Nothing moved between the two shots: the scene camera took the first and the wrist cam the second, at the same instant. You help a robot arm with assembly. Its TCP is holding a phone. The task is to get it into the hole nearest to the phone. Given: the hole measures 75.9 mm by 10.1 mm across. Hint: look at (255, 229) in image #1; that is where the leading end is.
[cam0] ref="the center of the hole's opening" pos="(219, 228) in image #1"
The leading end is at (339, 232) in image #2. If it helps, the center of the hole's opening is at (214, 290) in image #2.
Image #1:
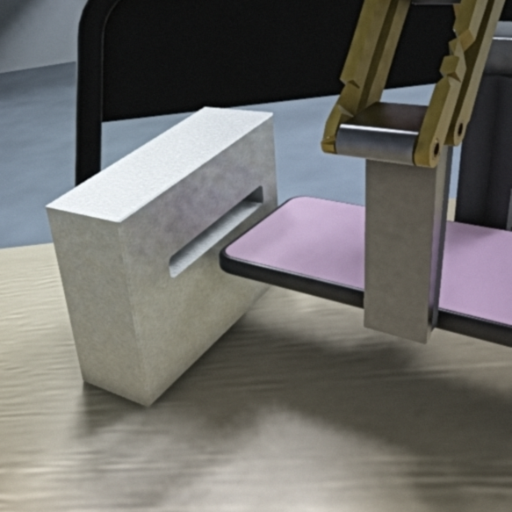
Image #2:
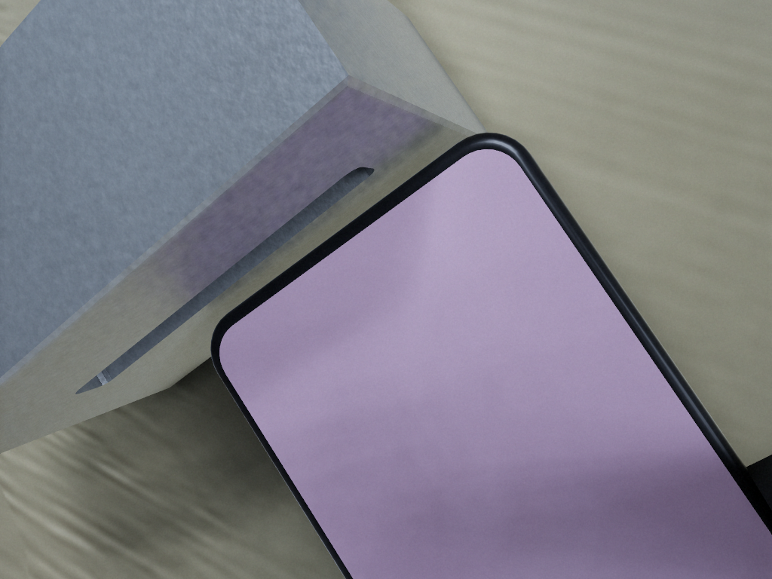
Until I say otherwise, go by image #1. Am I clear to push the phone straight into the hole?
No. Turn the phone 3 degrees anticlockwise, as seen from its rear end. Shift the phone 3 mm toward the bottom of the picture and 25 mm toward the viewer. Then push it straight in.
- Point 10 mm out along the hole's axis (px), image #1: (239, 232)
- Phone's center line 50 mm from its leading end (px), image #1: (362, 252)
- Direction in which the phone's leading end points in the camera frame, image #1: [-0.73, -0.21, 0.66]
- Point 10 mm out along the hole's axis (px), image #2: (242, 335)
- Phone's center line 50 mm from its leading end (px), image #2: (486, 457)
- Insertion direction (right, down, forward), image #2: [-0.55, -0.83, 0.10]
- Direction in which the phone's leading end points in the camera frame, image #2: [-0.54, -0.83, 0.08]
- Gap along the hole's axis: 3 mm
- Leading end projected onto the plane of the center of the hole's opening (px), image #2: (329, 217)
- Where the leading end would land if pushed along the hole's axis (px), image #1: (248, 228)
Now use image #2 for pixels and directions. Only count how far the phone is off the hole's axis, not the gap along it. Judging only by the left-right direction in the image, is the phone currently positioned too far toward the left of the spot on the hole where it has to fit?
No
